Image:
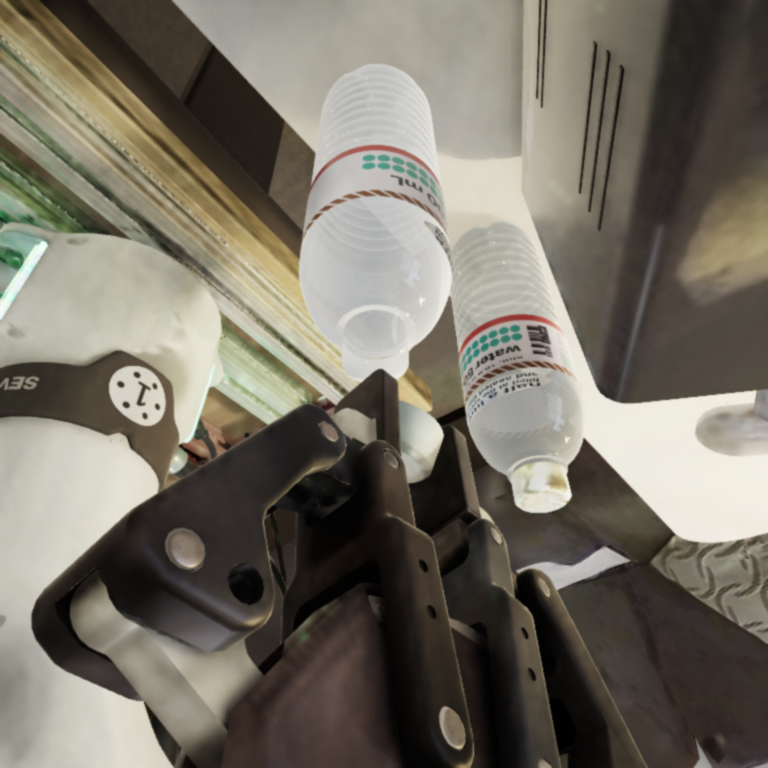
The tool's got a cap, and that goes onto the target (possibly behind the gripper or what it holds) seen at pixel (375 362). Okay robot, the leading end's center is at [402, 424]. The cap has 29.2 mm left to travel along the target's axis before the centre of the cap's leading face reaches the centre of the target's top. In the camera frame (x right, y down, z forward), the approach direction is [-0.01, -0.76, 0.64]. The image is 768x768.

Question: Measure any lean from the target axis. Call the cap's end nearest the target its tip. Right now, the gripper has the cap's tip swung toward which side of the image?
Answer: Right
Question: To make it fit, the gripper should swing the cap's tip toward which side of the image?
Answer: Left
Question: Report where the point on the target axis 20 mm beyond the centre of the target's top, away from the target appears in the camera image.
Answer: [375, 407]
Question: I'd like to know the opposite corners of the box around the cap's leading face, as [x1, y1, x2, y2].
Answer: [362, 398, 443, 448]
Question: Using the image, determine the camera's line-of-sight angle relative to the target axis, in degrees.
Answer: 48 deg
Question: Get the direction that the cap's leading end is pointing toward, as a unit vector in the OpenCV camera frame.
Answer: [0.35, -0.77, 0.53]
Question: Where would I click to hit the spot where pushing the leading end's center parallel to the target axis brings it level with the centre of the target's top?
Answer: [399, 357]
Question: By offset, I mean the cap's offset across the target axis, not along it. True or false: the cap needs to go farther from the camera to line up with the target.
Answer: True
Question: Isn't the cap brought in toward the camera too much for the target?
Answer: Yes
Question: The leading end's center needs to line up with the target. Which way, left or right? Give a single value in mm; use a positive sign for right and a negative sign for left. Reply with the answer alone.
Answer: -8.7
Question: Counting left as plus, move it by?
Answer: 8.7 mm
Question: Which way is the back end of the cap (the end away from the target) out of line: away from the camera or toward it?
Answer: Away from the camera
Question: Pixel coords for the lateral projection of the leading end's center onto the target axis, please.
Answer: [375, 430]
